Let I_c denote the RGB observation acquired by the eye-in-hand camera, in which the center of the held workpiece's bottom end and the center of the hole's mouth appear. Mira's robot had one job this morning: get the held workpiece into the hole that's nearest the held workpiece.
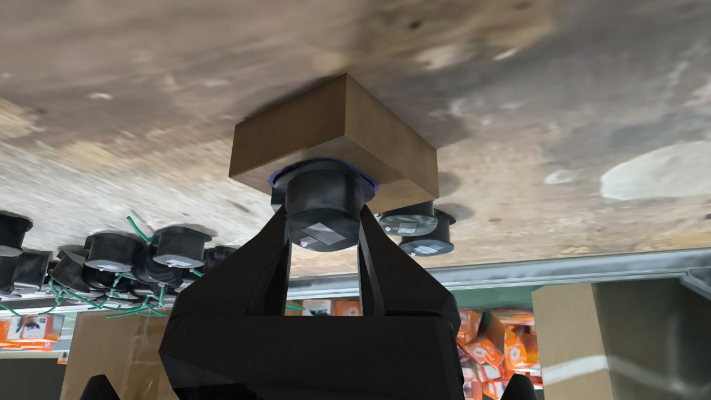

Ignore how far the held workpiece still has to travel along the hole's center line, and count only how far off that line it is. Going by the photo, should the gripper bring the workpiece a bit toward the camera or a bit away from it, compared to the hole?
A bit away from the camera, 3.8 mm.
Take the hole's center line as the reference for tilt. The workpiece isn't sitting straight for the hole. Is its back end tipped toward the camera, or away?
Toward
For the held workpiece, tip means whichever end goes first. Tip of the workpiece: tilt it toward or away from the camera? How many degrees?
Toward, 9°
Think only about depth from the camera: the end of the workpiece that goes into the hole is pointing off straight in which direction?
Away from the camera
